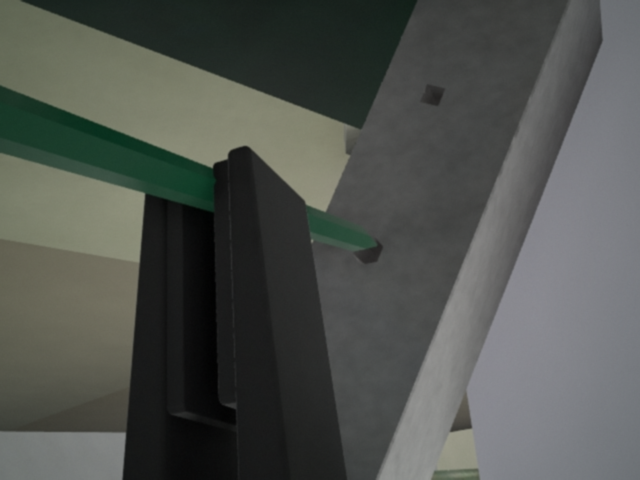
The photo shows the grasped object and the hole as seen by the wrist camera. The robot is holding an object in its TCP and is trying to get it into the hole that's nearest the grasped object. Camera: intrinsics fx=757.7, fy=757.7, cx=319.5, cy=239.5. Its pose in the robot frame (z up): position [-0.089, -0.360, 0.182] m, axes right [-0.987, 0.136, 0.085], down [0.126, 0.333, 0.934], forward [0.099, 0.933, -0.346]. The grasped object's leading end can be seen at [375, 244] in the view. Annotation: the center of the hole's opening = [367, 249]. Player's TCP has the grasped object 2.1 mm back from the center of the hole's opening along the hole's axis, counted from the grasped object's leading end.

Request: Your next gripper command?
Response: Swing the object's tail end 11° toward the top of the picture, pivoting on its leading end. Shift the object 3.4 mm left. Then push it straight in.
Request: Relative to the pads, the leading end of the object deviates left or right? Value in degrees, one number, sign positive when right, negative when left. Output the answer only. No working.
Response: 0
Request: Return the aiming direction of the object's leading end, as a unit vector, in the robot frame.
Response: [-0.24, 0.95, -0.20]
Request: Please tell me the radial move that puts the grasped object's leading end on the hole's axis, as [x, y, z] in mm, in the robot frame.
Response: [3.3, 0.8, 0.2]
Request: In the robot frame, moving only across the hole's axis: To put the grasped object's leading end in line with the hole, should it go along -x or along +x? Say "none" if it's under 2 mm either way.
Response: +x
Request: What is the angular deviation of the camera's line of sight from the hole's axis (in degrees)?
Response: 25
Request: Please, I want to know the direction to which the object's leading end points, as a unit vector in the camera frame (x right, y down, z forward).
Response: [0.35, 0.10, 0.93]
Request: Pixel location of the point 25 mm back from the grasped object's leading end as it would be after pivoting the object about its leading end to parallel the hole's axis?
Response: [347, 217]
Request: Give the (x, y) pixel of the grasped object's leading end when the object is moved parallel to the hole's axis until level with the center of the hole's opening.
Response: [378, 246]
